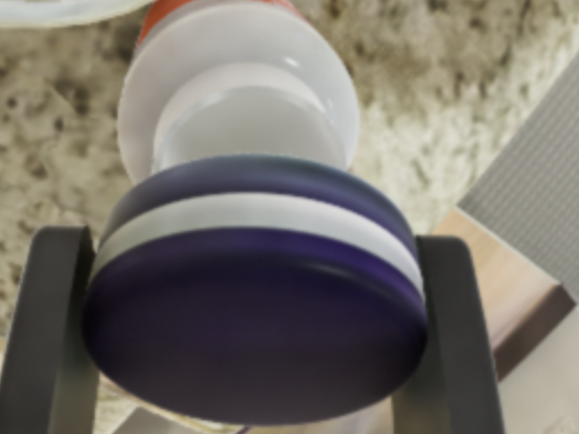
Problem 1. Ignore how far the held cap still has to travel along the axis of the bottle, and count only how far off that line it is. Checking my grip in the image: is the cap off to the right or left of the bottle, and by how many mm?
Left, 1.5 mm
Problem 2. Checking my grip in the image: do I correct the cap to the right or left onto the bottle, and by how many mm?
Right, 1.5 mm
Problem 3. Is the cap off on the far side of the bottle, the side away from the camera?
No
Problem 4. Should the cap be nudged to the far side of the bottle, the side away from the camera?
Yes
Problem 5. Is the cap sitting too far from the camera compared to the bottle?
No
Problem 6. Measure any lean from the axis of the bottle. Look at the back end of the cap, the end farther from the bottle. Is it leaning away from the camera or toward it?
Away
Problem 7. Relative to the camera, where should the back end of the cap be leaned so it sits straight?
Toward the camera
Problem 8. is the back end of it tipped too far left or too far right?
left
